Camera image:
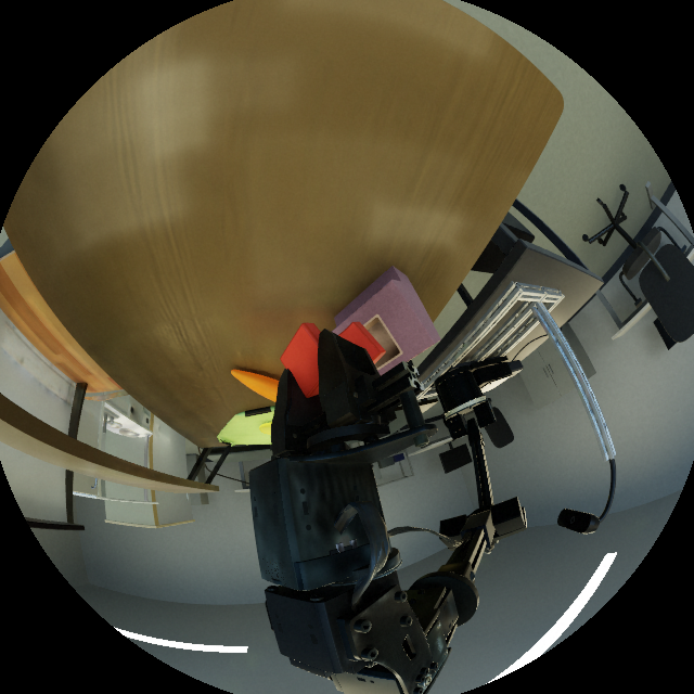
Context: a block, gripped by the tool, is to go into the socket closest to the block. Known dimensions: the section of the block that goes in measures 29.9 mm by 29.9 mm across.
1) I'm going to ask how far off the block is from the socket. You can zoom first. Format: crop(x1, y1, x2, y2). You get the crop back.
crop(280, 240, 440, 400)
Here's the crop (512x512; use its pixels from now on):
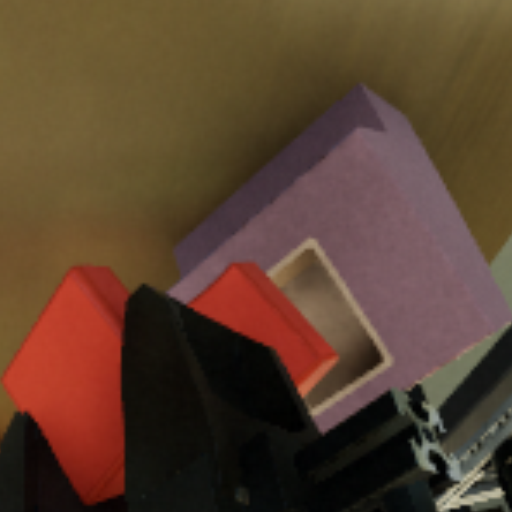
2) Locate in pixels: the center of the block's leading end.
[258, 352]
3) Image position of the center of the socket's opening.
[298, 338]
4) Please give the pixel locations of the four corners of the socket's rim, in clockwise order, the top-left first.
[220, 318], [311, 245], [385, 360], [286, 426]
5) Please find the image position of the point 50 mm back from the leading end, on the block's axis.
[107, 384]
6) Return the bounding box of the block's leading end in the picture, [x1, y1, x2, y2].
[183, 258, 343, 444]
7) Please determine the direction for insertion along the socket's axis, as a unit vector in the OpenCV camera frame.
[0.55, -0.16, 0.82]
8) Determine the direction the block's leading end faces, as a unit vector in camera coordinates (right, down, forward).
[0.57, -0.10, 0.81]
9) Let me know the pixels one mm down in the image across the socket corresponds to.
3.9
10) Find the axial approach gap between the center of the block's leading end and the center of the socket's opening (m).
0.0268 m
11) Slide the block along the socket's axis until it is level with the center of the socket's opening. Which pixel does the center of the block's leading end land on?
[311, 335]
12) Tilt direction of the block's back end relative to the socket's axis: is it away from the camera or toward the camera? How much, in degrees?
0 degrees
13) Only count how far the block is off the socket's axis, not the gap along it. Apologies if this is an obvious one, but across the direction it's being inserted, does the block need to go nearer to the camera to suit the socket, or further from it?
further
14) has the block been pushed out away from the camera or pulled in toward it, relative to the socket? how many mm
pulled in toward the camera, 3.7 mm
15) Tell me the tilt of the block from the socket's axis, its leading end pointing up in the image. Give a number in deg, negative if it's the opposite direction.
-3
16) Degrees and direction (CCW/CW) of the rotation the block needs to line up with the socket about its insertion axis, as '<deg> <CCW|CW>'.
12 CW
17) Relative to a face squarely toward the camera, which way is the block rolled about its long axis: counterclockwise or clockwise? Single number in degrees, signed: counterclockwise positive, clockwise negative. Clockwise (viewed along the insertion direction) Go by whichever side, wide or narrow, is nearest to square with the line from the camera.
33
